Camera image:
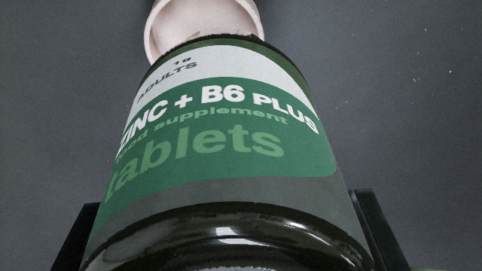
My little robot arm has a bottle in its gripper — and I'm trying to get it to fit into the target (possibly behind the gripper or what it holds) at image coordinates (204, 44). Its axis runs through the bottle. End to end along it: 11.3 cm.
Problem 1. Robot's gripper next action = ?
Swing the bottle's tail end 3° farther from the camera, pivoting on its leading end. Shift the bottle 9 mm left and 6 mm closer to the camera. Then push it straight in.
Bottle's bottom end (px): [223, 81]
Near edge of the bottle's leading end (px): [227, 26]
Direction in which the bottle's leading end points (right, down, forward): [-0.04, -0.56, 0.83]
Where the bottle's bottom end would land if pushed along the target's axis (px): [223, 58]
